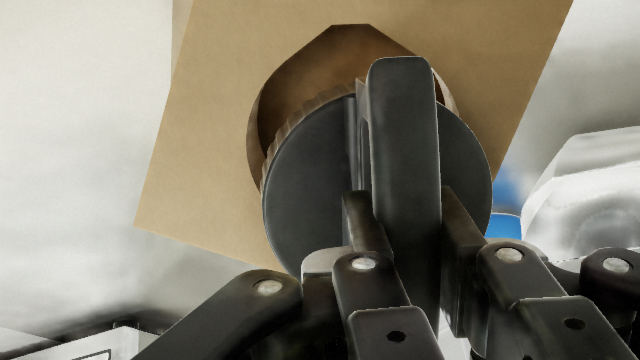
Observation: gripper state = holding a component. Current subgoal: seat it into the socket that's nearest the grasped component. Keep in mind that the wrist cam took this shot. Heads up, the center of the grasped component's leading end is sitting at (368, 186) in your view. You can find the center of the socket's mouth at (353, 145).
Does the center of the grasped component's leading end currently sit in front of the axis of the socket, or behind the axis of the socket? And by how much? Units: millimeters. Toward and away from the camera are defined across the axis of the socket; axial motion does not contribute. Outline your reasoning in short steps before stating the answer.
Leading end at (368, 186), socket at (353, 145)
Gap along the axis ≈ 11.9 mm
Pushed straight in, it lands at (366, 175)
Its miss has a component of 31.5 px away from the viewer
Scale that way ≈ 2.86 px/mm
Offset = 31.5 / 2.86 = 11.0 mm
Final answer: 11.0 mm behind

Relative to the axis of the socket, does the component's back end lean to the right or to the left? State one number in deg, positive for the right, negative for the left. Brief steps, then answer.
Leading end at (368, 186)
50 mm back along its center line: (399, 241)
If it were straight, that would be at (377, 249)
The difference has a component of 23.1 px to the right
At about 4.02 px/mm, that's 23.1 / 4.02 = 5.7 mm
Its back end leans asin(5.7 / 50) = 7° that way, so its leading end points to the left
Final answer: 7

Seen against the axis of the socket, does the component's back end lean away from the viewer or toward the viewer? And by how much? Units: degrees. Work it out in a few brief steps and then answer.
Leading end at (368, 186)
50 mm back along its center line: (399, 241)
If it were straight, that would be at (377, 249)
The difference has a component of 4.8 px toward the viewer
At about 3.69 px/mm, that's 4.8 / 3.69 = 1.3 mm
Its back end leans asin(1.3 / 50) = 1° that way, so its leading end points away from the viewer
Final answer: 1 deg toward

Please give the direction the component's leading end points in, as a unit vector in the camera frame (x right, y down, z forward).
[-0.09, -0.26, 0.96]

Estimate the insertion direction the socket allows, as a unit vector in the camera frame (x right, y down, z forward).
[0.02, -0.31, 0.95]

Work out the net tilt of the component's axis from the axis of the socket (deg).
7
